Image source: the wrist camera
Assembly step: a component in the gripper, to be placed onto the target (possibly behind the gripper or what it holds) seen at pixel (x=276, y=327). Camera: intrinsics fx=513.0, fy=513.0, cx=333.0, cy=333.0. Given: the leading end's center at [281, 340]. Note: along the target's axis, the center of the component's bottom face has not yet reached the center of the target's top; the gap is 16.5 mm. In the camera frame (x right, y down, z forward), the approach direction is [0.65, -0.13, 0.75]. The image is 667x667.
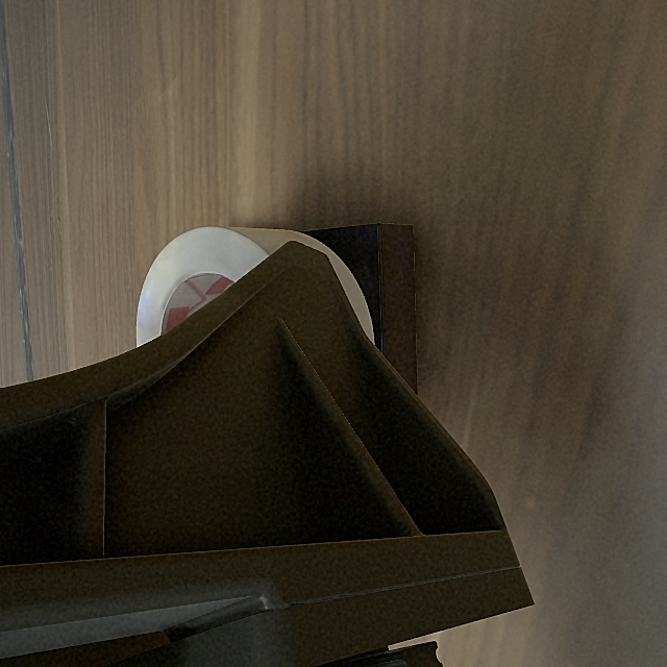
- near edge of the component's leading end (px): [373, 324]
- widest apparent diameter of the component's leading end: 219 px
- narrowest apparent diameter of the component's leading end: 164 px
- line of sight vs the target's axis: 48 degrees
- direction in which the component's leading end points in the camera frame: [0.57, -0.13, 0.81]
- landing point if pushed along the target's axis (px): [317, 333]
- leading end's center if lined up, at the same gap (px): [240, 333]
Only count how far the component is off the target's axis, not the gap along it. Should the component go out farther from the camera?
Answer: Yes
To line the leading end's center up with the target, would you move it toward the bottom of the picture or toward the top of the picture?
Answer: up
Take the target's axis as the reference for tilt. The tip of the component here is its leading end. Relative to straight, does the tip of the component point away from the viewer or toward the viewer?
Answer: away
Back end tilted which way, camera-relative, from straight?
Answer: Toward the camera.
